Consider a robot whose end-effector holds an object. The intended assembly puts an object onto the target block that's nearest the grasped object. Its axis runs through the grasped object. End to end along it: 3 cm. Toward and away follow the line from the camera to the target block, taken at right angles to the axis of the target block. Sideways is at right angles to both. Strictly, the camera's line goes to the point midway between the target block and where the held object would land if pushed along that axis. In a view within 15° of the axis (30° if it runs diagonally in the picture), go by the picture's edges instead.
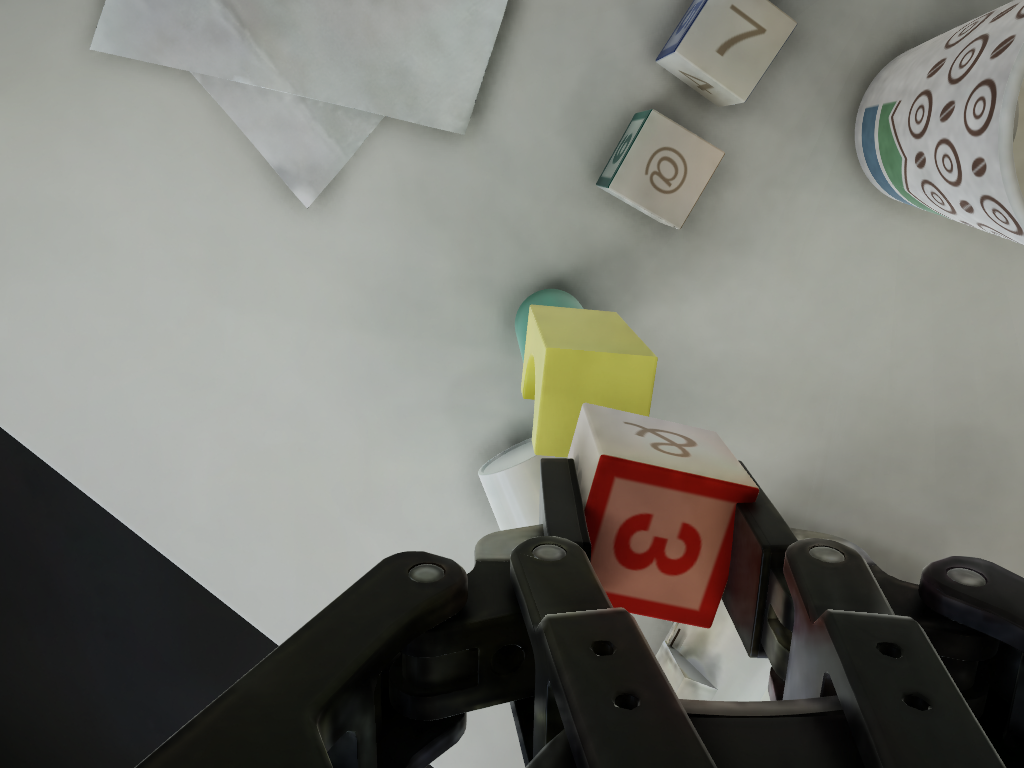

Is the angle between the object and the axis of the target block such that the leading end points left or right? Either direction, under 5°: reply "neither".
neither
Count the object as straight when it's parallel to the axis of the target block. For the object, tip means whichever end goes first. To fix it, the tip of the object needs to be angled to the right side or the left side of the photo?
It needs to be angled to the left side.
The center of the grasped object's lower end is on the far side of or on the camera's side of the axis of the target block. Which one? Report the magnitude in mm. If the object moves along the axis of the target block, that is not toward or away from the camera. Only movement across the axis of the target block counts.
Far side, 7.2 mm
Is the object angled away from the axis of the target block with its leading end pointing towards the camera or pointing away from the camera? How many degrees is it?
0°
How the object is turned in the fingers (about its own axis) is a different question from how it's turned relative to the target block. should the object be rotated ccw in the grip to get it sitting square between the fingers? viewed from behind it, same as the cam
yes
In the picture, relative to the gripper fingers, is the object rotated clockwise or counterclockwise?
It's rotated clockwise.
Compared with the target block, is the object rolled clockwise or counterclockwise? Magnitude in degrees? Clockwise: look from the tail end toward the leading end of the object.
Clockwise, 8°
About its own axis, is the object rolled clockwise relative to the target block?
Yes
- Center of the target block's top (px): (595, 406)
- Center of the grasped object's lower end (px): (631, 479)
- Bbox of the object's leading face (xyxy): [547, 401, 717, 553]
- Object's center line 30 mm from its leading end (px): (657, 545)
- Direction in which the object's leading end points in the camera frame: [-0.02, -0.29, 0.96]
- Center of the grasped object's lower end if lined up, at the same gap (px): (617, 452)
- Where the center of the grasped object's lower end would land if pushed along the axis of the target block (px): (607, 430)
